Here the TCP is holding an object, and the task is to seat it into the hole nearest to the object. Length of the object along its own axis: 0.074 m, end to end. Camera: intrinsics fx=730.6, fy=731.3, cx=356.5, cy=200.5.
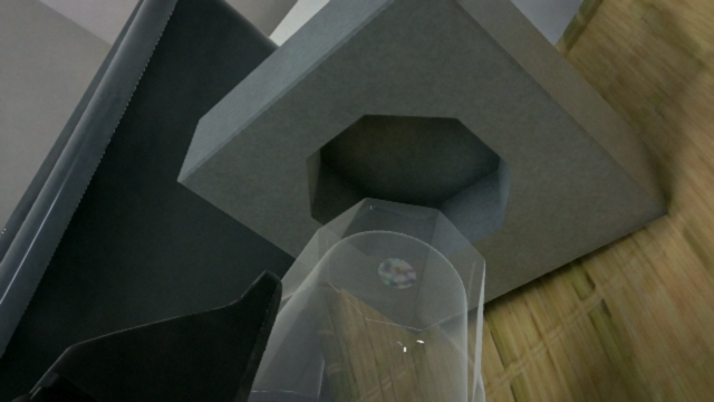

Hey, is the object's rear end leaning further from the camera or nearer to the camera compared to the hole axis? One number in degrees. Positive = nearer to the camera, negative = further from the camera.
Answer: +11

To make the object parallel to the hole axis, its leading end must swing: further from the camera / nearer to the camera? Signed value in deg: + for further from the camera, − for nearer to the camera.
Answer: -11

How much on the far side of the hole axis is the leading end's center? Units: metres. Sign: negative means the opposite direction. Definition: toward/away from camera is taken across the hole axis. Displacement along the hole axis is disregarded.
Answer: +0.0107

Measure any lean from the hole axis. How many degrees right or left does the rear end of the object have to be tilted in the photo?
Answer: 10° right.

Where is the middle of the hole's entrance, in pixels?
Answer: (407, 193)

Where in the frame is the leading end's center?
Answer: (398, 270)

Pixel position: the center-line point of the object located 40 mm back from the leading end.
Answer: (360, 378)

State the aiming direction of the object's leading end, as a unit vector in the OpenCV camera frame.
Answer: [0.26, -0.56, 0.79]

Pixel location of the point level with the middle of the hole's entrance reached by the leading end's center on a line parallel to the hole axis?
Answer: (401, 219)

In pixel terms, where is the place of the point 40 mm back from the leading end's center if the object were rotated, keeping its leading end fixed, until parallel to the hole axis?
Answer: (390, 401)
